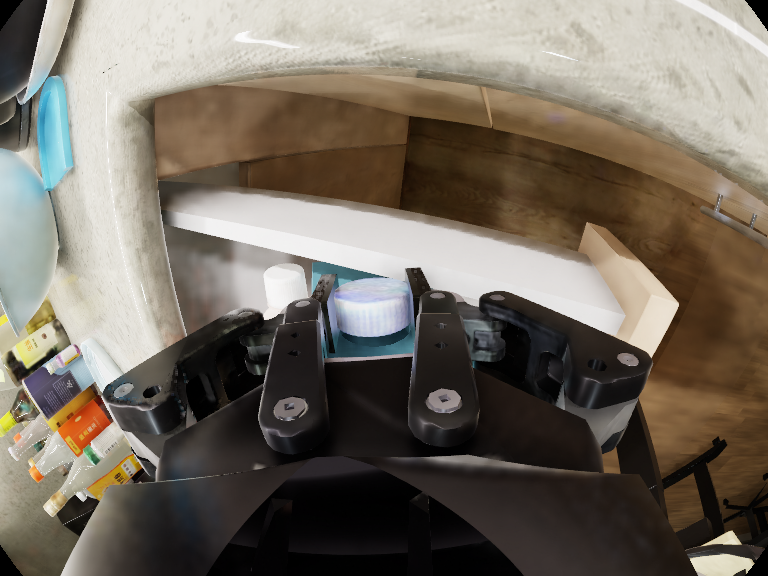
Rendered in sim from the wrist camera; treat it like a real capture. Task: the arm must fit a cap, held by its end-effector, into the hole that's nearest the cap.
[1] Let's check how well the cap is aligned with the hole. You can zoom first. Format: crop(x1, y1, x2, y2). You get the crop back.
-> crop(300, 250, 440, 390)
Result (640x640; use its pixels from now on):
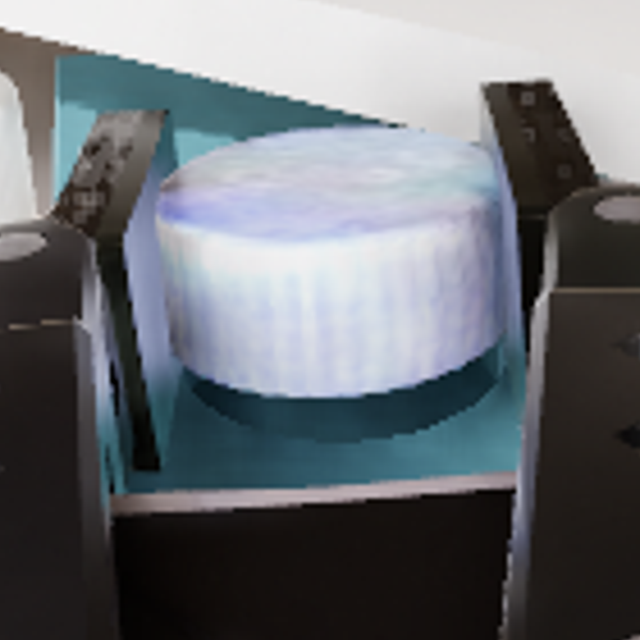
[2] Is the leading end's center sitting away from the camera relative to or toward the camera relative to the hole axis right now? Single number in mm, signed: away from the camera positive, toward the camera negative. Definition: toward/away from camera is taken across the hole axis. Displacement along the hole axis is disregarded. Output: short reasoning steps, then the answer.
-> Leading end at (338, 317), hole at (343, 341)
Gap along the axis ≈ 9.4 mm
Pushed straight in, it lands at (340, 399)
Its miss has a component of 57.2 px toward the camera
Scale that way ≈ 5.58 px/mm
Offset = 57.2 / 5.58 = 10.3 mm
=> -10.3
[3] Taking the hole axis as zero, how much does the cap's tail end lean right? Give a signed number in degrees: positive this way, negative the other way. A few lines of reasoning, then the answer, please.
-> Leading end at (338, 317)
10 mm back along its center line: (330, 218)
If it were straight, that would be at (336, 224)
The difference has a component of 5.6 px left
At about 10.95 px/mm, that's 5.6 / 10.95 = 0.5 mm
Its tail end leans asin(0.5 / 10) = 3° that way, so its leading end points right
=> -3
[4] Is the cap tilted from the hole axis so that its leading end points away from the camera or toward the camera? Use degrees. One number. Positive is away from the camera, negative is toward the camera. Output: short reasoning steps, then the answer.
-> Leading end at (338, 317)
10 mm back along its center line: (330, 218)
If it were straight, that would be at (336, 224)
The difference has a component of 6.7 px away from the camera
At about 5.21 px/mm, that's 6.7 / 5.21 = 1.3 mm
Its tail end leans asin(1.3 / 10) = 7° that way, so its leading end points toward the camera
=> -7
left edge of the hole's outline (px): (177, 345)
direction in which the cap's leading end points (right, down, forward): [0.06, 0.94, 0.33]
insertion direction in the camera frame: [0.01, 0.89, 0.45]
